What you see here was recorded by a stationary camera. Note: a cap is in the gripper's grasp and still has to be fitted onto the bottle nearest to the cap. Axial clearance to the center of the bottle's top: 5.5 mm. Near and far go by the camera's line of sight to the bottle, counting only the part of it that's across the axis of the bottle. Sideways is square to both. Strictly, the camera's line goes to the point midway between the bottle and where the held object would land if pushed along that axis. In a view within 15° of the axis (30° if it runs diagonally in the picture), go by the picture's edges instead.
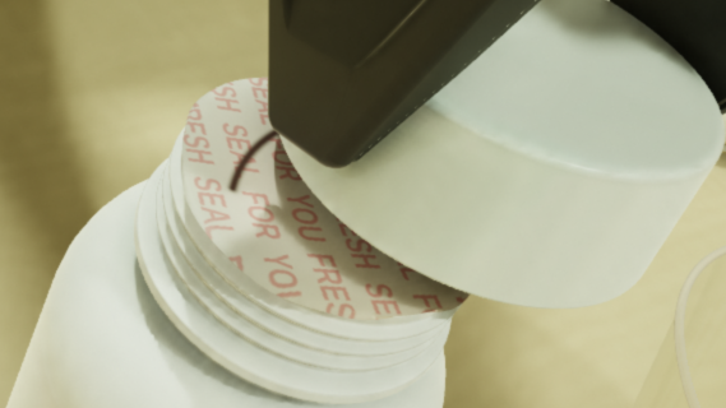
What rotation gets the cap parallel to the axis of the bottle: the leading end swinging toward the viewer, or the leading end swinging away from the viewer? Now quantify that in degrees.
2 degrees away

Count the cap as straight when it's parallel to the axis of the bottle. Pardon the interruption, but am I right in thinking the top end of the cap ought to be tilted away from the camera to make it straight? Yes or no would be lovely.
No

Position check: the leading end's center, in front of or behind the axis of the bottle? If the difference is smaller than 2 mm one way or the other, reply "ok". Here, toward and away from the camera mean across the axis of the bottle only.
Behind

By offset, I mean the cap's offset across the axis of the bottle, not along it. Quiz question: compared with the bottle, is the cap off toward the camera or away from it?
Away from it

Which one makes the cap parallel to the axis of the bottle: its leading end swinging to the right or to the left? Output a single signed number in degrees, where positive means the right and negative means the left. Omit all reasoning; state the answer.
-5

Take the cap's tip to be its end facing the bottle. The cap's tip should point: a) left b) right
a

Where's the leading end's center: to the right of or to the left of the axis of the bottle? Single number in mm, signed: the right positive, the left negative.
+10

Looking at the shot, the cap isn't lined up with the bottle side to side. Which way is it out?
Right

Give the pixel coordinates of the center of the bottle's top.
(342, 187)

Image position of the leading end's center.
(464, 162)

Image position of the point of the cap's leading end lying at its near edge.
(408, 269)

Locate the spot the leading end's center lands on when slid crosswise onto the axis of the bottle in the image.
(362, 151)

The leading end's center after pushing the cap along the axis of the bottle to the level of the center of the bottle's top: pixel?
(442, 196)

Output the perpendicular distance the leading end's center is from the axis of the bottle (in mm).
13
